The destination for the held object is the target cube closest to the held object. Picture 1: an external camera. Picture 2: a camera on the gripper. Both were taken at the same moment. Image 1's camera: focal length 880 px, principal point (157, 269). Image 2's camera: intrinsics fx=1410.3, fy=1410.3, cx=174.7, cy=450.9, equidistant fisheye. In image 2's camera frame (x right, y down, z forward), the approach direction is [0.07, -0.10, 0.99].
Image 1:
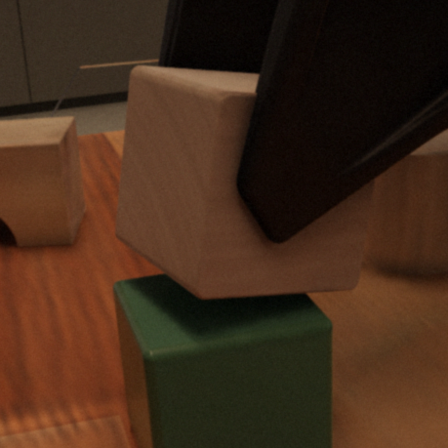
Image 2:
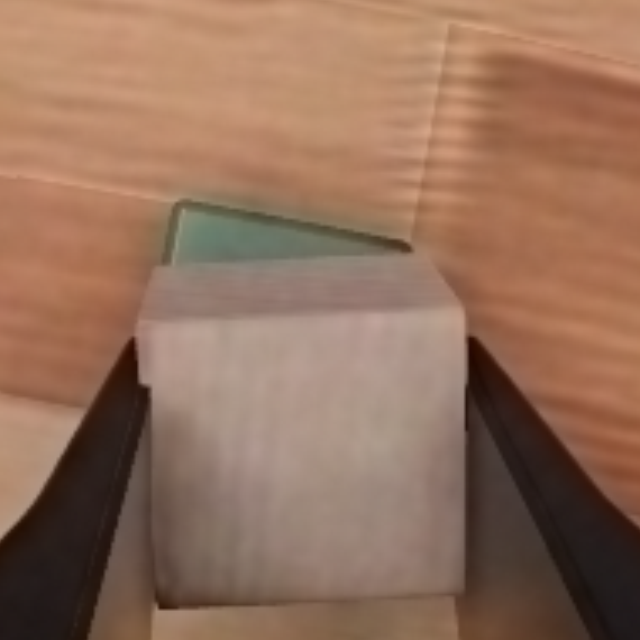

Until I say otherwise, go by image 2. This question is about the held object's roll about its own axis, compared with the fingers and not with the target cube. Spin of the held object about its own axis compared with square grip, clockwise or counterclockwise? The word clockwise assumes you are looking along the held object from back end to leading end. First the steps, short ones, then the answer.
Across its leading end, its midline runs from (162, 392) to (427, 379)
Square in the fingers, that would run from (162, 386) to (427, 385)
So it's rolled about 2° counterclockwise
=> Counterclockwise

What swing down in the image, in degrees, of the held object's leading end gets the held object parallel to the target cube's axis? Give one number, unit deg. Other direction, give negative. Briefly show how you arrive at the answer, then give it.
Leading end at (295, 385)
20 mm back along its center line: (302, 440)
If it were straight, that would be at (298, 397)
The difference has a component of 43.0 px down in the image
At about 10.2 px/mm, that's 43.0 / 10.2 = 4.2 mm
Its back end leans asin(4.2 / 20) = 12° that way, so its leading end points up in the image
=> 12

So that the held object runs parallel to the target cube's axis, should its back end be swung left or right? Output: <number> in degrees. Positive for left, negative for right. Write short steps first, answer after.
Leading end at (295, 385)
20 mm back along its center line: (302, 440)
If it were straight, that would be at (298, 397)
The difference has a component of 5.2 px right
At about 10.22 px/mm, that's 5.2 / 10.22 = 0.5 mm
Its back end leans asin(0.5 / 20) = 1° that way, so its leading end points left
=> 1

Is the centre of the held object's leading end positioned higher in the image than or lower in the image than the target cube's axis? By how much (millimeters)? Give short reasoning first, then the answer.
Leading end at (295, 385), target cube at (271, 345)
Gap along the axis ≈ 3.9 mm
Pushed straight on, it lands at (294, 384)
Its miss has a component of 38.3 px down in the image
Scale that way ≈ 8.74 px/mm
Offset = 38.3 / 8.74 = 4.4 mm
=> 4.4 mm lower

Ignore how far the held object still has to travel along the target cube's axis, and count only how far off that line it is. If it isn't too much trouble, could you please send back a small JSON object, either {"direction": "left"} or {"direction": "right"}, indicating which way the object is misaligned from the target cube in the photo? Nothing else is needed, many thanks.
{"direction": "right"}

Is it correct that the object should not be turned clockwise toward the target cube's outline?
No

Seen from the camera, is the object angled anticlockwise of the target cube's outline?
Yes
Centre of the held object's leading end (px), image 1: (230, 264)
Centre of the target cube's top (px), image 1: (215, 298)
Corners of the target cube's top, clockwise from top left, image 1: (110, 278), (273, 252), (337, 321), (143, 355)
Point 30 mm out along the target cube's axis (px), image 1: (205, 116)
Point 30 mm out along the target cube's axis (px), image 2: (270, 354)
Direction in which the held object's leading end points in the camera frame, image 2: [0.04, -0.31, 0.95]
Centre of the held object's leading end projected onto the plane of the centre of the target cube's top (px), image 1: (231, 286)
